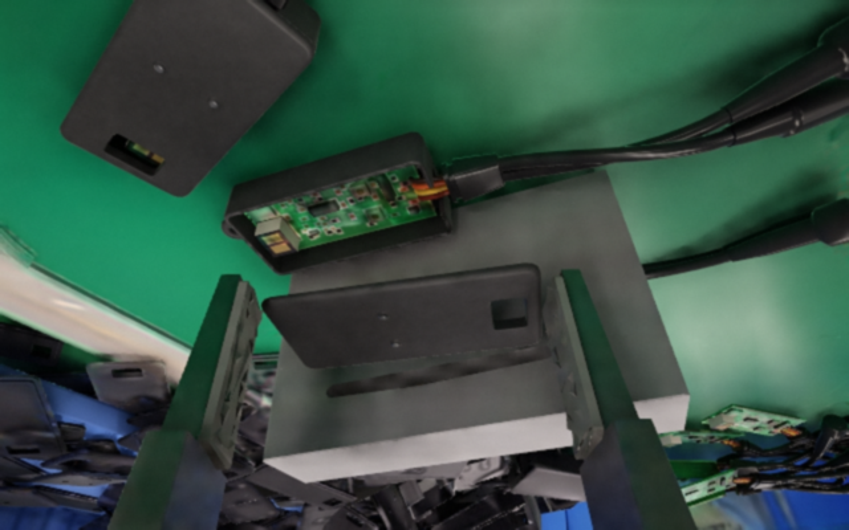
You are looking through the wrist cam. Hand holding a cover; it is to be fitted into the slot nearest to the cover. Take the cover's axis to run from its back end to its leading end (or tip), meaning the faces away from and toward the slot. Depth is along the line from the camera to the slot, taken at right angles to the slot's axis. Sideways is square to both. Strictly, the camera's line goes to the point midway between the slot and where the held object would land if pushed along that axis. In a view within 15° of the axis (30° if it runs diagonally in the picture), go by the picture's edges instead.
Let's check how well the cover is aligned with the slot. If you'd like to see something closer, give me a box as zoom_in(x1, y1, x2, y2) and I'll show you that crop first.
zoom_in(230, 120, 640, 530)
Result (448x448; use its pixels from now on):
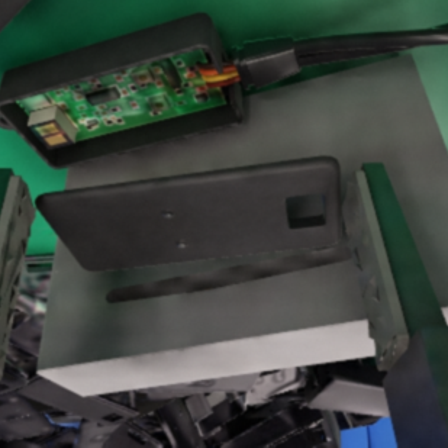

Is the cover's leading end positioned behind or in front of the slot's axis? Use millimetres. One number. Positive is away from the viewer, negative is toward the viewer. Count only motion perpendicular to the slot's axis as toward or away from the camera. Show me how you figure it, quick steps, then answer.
Leading end at (209, 258), slot at (223, 277)
Gap along the axis ≈ 6.6 mm
Pushed straight in, it lands at (217, 269)
Its miss has a component of 10.1 px away from the viewer
Scale that way ≈ 3.25 px/mm
Offset = 10.1 / 3.25 = 3.1 mm
=> 3.1

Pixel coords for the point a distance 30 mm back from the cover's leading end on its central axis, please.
(184, 192)

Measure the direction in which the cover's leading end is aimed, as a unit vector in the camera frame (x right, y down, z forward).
[0.18, 0.62, 0.76]

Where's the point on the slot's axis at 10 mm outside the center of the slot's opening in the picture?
(210, 261)

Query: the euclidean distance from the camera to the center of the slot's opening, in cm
15.3 cm
